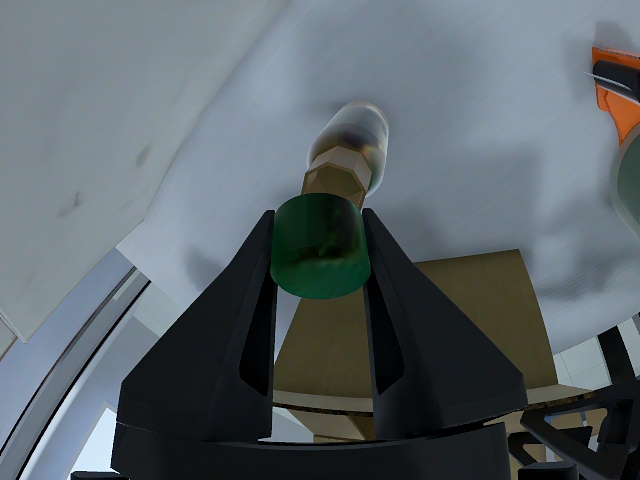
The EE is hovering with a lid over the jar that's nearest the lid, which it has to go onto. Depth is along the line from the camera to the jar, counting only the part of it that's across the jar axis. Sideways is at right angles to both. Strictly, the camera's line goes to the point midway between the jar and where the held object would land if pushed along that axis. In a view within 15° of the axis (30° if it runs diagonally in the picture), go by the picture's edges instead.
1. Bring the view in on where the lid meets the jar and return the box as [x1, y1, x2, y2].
[210, 120, 400, 310]
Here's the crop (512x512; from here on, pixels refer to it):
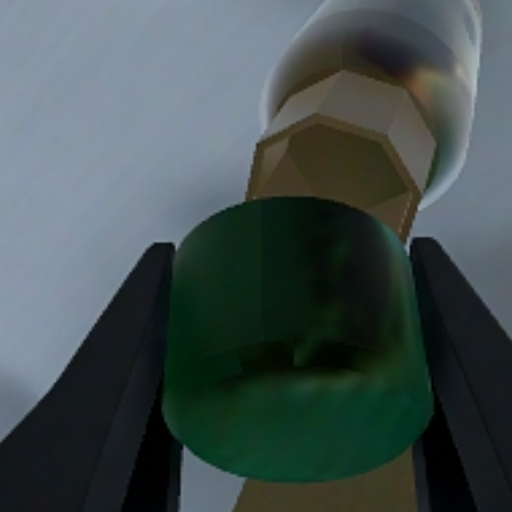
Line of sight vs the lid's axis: 50°
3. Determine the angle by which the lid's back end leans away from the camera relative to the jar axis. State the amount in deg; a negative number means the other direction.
9
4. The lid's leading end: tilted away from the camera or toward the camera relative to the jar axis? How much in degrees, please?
Toward, 9°
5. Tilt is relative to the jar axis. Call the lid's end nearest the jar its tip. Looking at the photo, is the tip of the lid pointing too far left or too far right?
It's pointing too far left.
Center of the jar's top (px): (330, 199)
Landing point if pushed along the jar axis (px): (319, 220)
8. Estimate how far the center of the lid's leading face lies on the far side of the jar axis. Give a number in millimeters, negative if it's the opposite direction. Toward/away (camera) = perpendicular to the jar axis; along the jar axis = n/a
4.2
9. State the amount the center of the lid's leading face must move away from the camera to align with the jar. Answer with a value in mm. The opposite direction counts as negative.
-4.2
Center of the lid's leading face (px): (292, 280)
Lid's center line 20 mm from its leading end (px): (295, 410)
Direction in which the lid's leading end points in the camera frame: [-0.02, -0.80, 0.60]
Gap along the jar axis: 15.9 mm
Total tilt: 22°
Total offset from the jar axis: 4.2 mm
